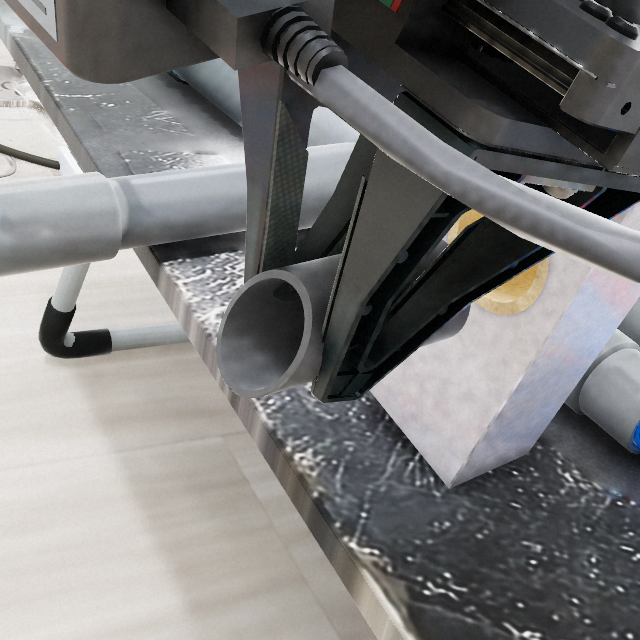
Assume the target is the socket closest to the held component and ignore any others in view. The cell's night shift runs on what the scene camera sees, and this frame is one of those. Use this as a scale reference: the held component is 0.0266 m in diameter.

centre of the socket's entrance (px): (496, 250)
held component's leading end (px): (433, 287)
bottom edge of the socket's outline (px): (510, 301)
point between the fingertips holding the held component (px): (302, 351)
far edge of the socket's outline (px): (459, 260)
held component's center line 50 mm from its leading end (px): (273, 330)
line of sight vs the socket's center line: 43°
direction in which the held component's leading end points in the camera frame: [0.77, -0.21, 0.60]
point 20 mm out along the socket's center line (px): (444, 264)
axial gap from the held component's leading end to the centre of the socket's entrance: 32.4 mm
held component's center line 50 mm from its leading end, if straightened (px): (274, 333)
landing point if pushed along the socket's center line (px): (518, 262)

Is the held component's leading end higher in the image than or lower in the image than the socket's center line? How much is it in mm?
lower, 4.9 mm

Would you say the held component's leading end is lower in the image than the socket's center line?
yes

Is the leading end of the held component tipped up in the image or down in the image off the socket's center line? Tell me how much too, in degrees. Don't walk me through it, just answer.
down, 1°

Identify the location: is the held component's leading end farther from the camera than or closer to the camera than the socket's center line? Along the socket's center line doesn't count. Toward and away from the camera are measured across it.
closer

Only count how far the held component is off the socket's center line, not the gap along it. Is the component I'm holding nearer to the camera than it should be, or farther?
It's nearer than it should be.

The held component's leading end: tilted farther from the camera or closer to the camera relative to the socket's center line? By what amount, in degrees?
0°
